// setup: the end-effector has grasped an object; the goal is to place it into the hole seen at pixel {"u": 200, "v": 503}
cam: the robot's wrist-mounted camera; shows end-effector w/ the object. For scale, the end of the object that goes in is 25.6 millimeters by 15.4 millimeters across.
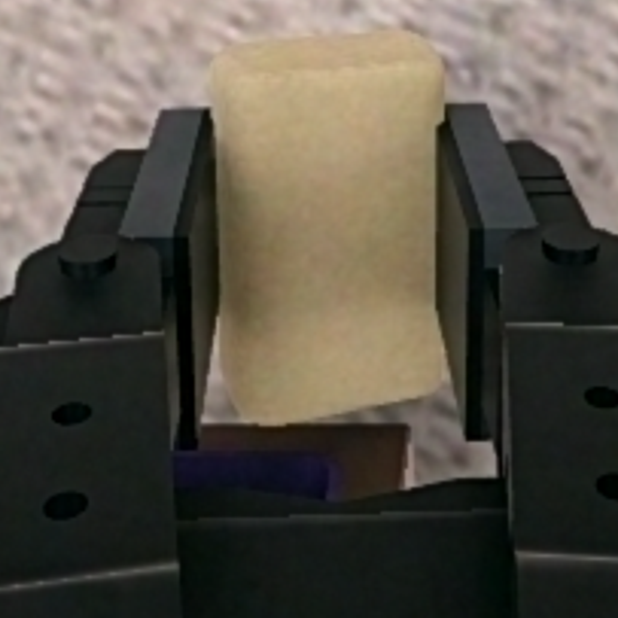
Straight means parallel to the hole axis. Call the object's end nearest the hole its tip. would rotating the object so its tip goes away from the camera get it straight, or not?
no

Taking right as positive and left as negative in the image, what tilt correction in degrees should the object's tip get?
3.2°

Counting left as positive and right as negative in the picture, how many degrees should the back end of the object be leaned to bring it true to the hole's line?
3.2°

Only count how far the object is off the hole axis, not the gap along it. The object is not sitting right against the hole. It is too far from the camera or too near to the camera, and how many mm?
Too far from the camera, by 10.8 mm.

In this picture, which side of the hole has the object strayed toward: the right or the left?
It has strayed toward the right.

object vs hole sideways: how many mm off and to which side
16.1 mm, right

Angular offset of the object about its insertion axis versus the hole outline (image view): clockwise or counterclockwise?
counterclockwise

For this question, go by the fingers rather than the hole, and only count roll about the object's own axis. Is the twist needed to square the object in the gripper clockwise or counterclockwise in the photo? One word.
clockwise
